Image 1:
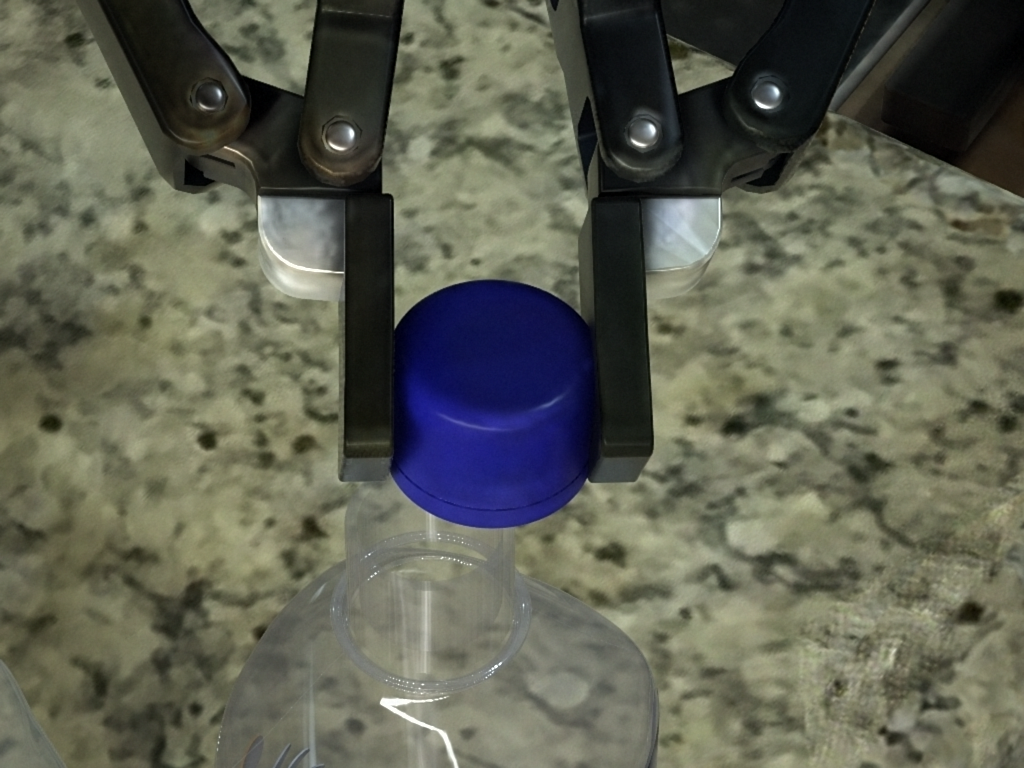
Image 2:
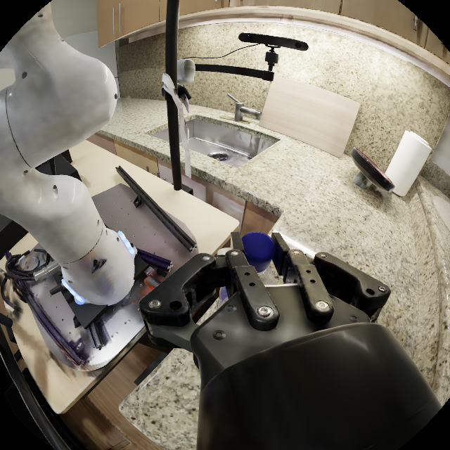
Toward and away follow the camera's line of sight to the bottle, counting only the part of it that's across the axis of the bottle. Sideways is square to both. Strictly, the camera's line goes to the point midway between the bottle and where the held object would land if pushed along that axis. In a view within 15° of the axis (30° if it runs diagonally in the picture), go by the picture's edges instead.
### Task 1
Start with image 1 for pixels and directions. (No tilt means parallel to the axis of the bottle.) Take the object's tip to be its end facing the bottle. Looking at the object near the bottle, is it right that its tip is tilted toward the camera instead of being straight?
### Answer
Yes
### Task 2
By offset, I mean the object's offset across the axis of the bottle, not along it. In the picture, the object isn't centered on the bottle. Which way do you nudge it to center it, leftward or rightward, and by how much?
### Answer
Leftward, 8 mm
